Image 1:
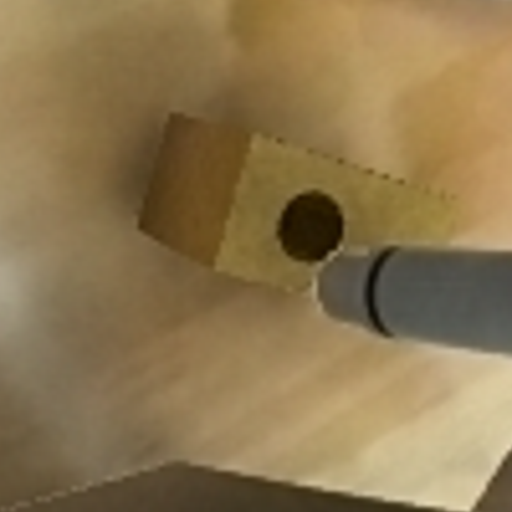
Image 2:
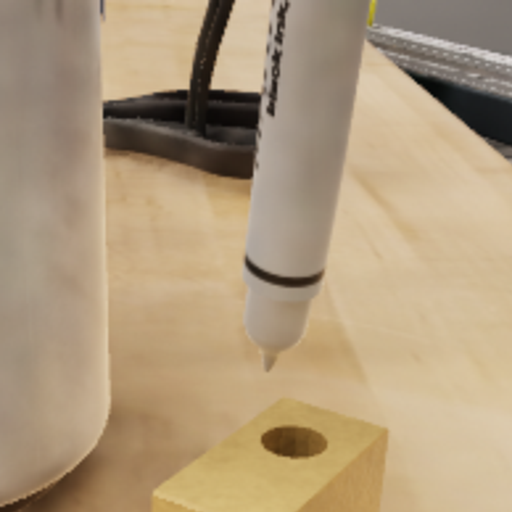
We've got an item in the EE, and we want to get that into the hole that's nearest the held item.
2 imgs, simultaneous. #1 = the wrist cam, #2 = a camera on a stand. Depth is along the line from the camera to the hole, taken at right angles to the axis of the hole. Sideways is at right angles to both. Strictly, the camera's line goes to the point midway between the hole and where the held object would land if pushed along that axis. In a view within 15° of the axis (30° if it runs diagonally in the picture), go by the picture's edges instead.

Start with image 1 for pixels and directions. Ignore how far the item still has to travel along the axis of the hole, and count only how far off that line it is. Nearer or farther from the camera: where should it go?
farther
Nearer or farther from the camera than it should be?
nearer
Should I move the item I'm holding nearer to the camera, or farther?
I should move it farther.
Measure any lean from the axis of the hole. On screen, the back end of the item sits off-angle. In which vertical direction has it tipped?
Up
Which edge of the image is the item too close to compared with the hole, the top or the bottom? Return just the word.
bottom
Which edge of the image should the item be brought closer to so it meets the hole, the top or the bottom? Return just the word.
top
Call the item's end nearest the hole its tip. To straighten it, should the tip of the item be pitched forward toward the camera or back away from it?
The tip should be pitched back away from the camera.
